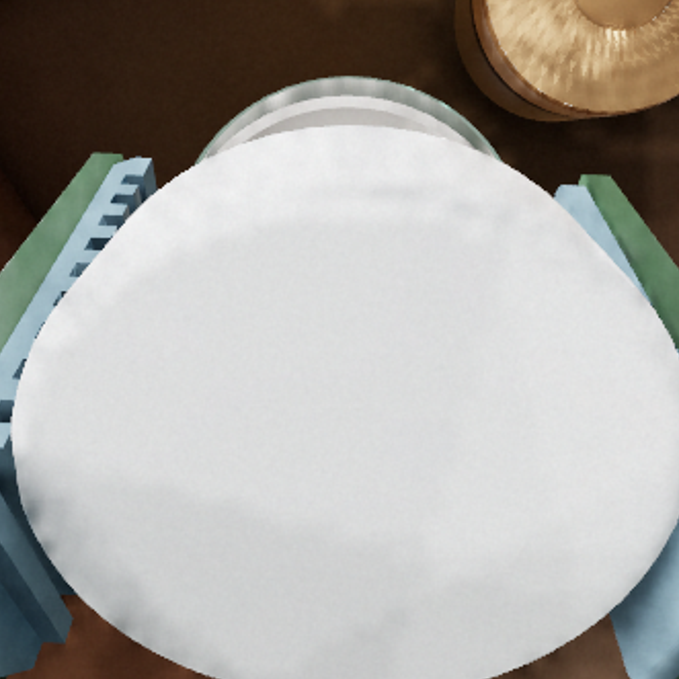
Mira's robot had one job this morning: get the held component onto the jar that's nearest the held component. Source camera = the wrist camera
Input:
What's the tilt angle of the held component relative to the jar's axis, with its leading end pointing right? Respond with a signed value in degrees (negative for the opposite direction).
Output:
-1

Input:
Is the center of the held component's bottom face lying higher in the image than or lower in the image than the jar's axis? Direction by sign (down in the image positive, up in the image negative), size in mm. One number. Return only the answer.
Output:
6.6

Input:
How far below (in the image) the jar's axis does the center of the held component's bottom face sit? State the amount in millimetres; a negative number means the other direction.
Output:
6.6

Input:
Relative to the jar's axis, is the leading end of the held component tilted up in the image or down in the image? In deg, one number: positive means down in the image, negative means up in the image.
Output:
-15

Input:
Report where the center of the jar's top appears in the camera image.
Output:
(346, 279)

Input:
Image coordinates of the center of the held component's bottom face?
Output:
(348, 379)

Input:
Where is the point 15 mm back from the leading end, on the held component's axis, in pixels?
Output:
(351, 503)

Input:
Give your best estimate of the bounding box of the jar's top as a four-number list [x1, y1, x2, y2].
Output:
[169, 94, 527, 446]

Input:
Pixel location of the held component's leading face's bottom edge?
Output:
(346, 557)

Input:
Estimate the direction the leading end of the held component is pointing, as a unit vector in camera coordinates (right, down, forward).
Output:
[0.01, -0.43, 0.90]

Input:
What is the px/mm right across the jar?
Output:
8.3

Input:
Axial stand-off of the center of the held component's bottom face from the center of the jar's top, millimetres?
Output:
Can't tell exactly when looking along the axis: roughly 9 to 20 mm. A look from the side would help.

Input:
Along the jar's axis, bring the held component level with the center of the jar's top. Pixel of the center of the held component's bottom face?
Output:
(349, 331)

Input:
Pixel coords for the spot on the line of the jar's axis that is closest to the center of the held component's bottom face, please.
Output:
(343, 313)
